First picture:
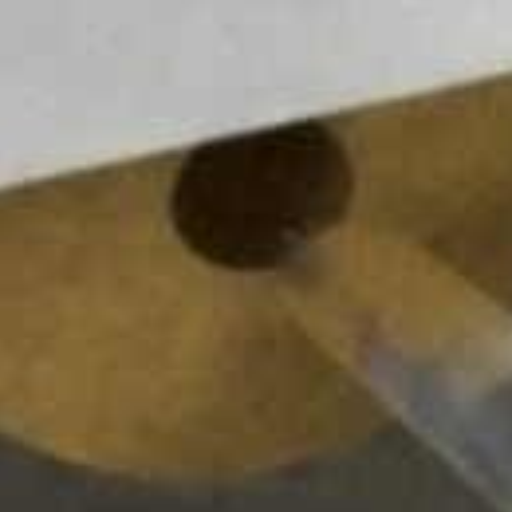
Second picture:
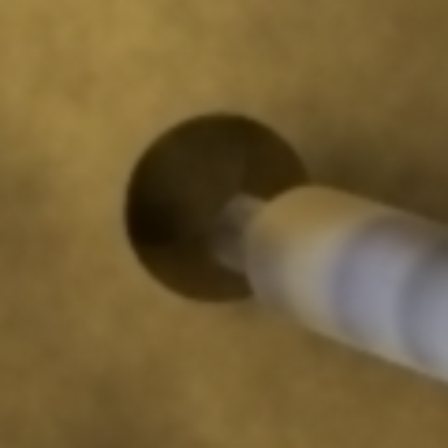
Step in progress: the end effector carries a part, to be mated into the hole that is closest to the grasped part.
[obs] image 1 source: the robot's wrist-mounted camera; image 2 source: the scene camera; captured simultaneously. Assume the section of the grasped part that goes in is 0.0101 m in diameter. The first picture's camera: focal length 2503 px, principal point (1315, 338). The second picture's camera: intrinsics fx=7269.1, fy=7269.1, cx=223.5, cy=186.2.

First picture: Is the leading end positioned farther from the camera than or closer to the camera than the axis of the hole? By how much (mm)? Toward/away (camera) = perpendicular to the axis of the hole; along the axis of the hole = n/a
Farther, 0.5 mm

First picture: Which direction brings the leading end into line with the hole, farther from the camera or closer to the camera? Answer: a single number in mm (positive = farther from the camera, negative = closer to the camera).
-0.5

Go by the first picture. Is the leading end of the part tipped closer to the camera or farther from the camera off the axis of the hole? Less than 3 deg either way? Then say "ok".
Farther
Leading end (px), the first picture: (295, 234)
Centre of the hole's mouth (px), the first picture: (264, 193)
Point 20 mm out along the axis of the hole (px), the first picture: (355, 324)
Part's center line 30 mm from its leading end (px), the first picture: (437, 349)
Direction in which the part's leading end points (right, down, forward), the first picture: [-0.62, -0.30, 0.72]
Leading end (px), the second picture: (228, 225)
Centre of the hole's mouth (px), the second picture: (218, 208)
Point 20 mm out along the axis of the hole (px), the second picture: (267, 249)
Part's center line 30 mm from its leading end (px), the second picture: (409, 290)
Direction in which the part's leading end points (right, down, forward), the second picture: [-0.42, -0.15, 0.90]
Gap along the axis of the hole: 6.1 mm
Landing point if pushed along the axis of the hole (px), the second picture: (214, 212)
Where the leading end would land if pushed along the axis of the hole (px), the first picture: (268, 196)
